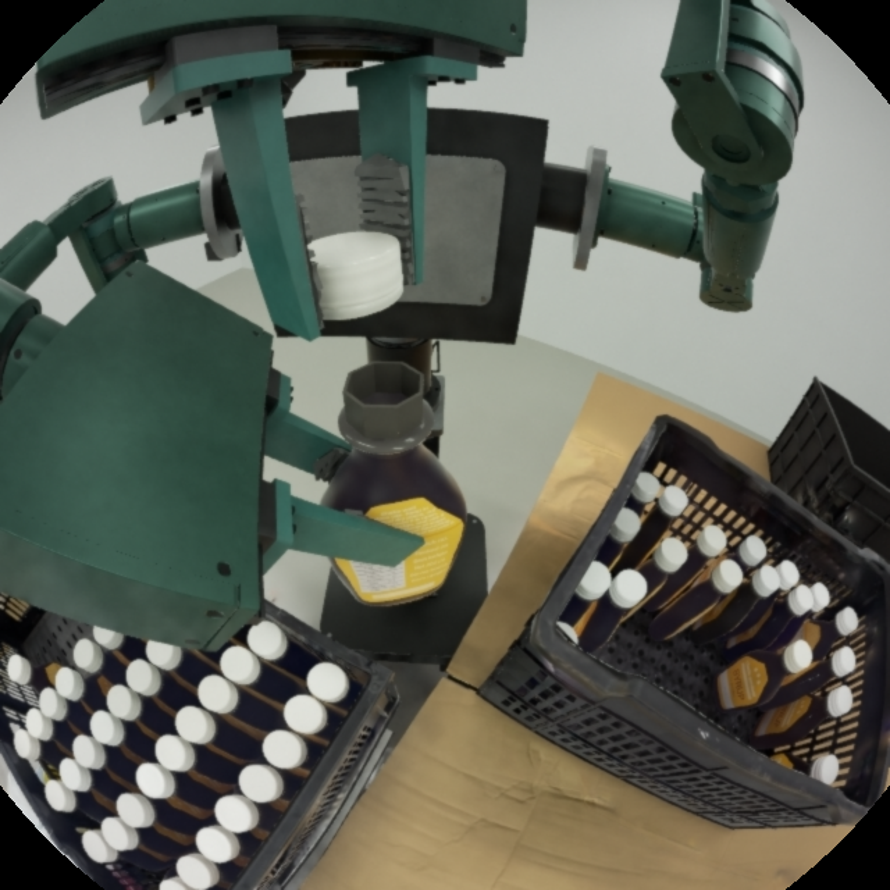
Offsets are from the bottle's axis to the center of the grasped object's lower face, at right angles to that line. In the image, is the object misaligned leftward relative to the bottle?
Yes

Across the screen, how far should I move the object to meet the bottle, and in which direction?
9.9 mm to the right

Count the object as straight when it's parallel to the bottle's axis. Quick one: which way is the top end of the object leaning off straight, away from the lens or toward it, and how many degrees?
Toward the lens, 2°

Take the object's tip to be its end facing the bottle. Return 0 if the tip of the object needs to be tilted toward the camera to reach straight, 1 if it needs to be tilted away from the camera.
0

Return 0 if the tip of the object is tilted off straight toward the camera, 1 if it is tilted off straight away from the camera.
1

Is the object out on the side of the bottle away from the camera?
Yes

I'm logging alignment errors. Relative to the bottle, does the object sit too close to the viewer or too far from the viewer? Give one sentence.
It sits too far from the viewer.

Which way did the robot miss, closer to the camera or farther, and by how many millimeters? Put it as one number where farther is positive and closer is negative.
+10.9 mm

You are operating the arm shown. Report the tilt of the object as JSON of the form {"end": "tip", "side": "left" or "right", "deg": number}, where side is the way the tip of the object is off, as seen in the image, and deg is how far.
{"end": "tip", "side": "right", "deg": 3}

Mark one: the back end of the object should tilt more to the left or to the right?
right

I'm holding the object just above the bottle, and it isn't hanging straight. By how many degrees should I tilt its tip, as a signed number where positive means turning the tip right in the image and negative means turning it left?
-3°
